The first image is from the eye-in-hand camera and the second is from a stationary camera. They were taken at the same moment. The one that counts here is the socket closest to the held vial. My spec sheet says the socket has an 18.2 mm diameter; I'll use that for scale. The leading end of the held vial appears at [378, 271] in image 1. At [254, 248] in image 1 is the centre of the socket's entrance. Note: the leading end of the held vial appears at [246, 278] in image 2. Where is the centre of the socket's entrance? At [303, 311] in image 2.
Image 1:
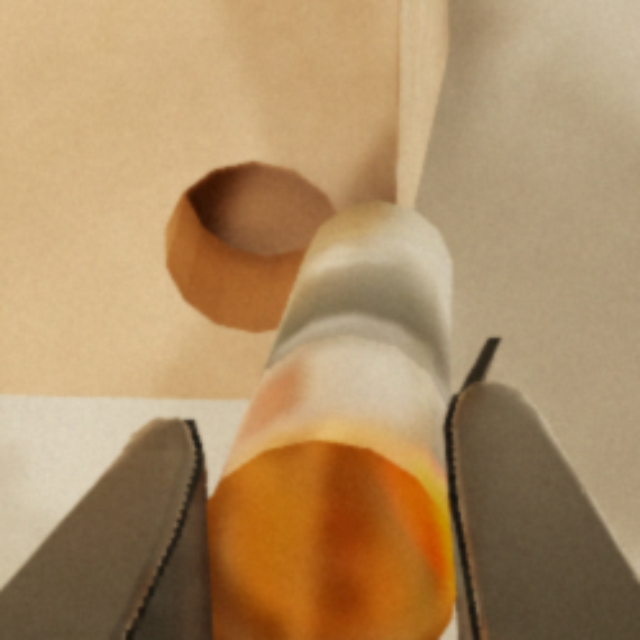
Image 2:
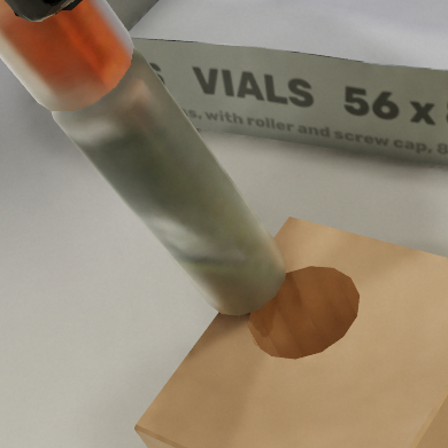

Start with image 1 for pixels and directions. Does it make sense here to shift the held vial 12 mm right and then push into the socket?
No. That move goes the wrong way. Swing the held vial's rear end 3° right and 8° to the far side, pivoting on its leading end. Shift the held vial 12 mm left. Then slide it straight in.
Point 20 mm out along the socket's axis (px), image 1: [242, 326]
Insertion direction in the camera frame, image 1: [0.08, -0.31, 0.95]
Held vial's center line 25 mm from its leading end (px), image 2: [179, 191]
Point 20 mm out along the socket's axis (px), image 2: [257, 224]
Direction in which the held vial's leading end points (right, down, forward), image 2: [0.44, 0.59, 0.68]
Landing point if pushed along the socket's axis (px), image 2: [249, 282]
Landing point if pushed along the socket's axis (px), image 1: [378, 268]
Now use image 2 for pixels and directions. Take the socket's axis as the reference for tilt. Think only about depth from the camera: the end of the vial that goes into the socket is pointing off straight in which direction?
Away from the camera
